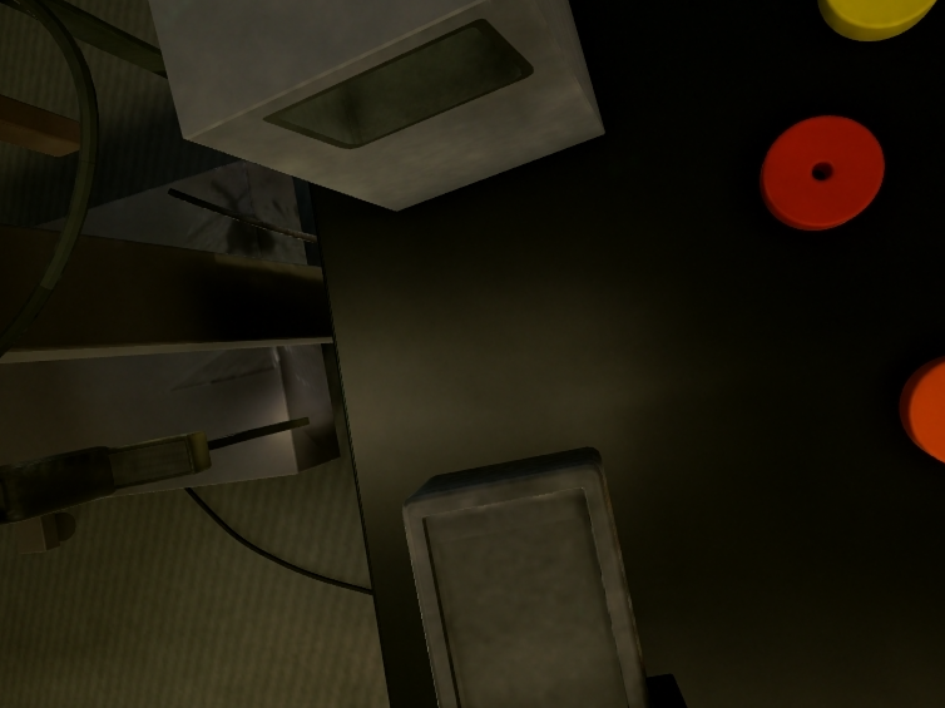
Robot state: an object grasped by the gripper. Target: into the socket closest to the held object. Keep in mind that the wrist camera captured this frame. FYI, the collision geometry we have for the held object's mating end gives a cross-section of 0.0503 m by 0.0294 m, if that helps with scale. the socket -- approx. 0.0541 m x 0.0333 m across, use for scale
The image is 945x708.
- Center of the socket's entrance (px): (405,95)
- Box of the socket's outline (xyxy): [276, 21, 523, 149]
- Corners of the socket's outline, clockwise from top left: (276,116), (483,21), (523,75), (347,149)
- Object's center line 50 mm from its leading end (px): (544,663)
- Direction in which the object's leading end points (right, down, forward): [-0.20, -0.98, 0.01]
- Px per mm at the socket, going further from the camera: 1.8
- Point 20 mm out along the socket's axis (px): (425,172)
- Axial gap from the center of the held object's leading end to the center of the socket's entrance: 96.2 mm
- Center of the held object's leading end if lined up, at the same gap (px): (506,474)
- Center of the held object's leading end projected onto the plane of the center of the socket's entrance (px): (409,109)
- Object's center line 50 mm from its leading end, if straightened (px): (556,663)
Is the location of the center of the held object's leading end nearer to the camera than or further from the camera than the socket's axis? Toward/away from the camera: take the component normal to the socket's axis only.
Further
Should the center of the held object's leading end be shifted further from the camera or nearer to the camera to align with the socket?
Nearer
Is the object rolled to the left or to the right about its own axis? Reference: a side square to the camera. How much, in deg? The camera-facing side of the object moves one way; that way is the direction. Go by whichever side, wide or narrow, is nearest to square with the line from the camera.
Left, 5°
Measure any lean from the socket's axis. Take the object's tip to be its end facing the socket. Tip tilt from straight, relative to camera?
2° toward the camera.
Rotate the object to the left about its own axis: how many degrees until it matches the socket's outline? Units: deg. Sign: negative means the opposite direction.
14
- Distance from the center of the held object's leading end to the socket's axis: 8.7 mm
